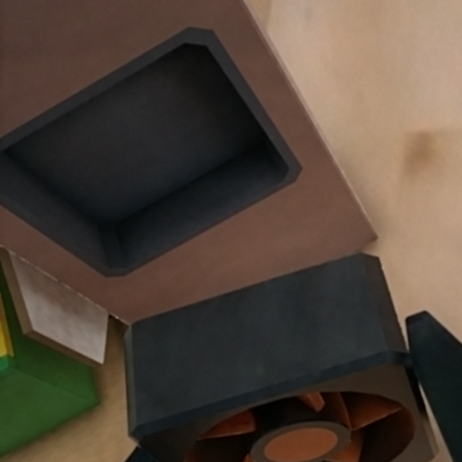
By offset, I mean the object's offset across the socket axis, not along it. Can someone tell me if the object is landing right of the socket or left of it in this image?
It's landing right of it.

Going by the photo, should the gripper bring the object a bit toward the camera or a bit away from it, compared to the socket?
A bit toward the camera, 10.6 mm.

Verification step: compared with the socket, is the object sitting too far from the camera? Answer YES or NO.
YES

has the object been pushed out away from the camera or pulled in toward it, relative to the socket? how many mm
pushed out away from the camera, 10.6 mm

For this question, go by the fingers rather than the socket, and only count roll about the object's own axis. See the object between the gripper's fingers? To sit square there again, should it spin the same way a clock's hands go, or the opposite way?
It should spin the opposite way to a clock's hands, by 10°.

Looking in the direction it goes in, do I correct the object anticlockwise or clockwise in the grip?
anticlockwise

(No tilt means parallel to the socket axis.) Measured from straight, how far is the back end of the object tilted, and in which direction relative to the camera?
7°, toward the camera

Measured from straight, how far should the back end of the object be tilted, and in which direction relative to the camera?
7°, away from the camera

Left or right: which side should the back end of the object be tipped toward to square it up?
Right

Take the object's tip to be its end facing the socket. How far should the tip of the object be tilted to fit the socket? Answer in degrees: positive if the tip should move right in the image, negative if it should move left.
-10°

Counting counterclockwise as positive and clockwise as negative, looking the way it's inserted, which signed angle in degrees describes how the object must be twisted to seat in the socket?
7°
